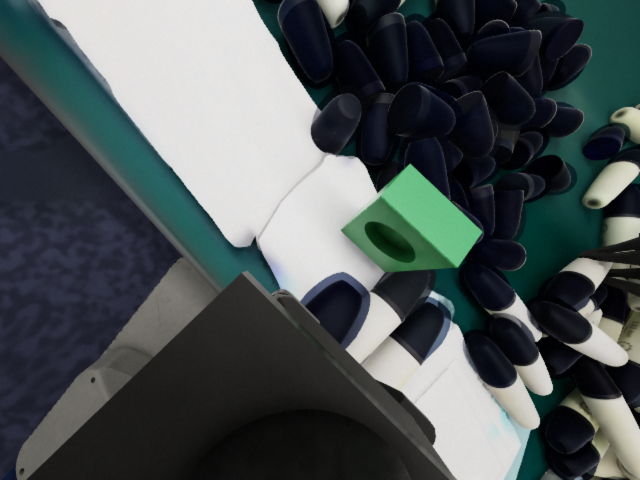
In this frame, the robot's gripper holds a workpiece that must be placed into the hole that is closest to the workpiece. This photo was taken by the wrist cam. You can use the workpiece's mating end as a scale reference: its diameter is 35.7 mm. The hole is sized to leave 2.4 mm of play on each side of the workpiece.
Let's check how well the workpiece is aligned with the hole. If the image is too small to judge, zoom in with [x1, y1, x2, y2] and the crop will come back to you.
[290, 150, 470, 330]
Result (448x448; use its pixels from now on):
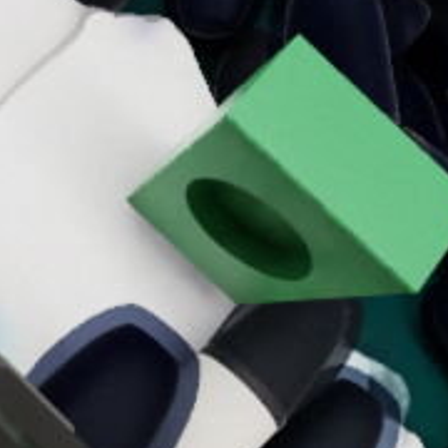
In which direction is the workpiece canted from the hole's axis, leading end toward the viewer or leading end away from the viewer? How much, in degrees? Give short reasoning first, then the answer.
If it were straight, the workpiece would be seen about 78° from end-on
It's seen about 77° from end-on
Its tail end leans 78 - 77 = 1° toward the viewer, so its leading end points away from the viewer
Final answer: 1 degree away
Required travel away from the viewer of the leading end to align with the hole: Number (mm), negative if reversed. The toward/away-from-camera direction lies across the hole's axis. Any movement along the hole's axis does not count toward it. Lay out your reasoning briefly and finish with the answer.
Leading end at (165, 331), hole at (244, 230)
Gap along the axis ≈ 34.8 mm
Pushed straight in, it lands at (240, 241)
Its miss has a component of 10.6 px away from the viewer
Scale that way ≈ 1.45 px/mm
Offset = 10.6 / 1.45 = 7.3 mm
Final answer: -7.3
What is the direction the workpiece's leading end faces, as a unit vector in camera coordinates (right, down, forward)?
[0.67, -0.70, 0.26]
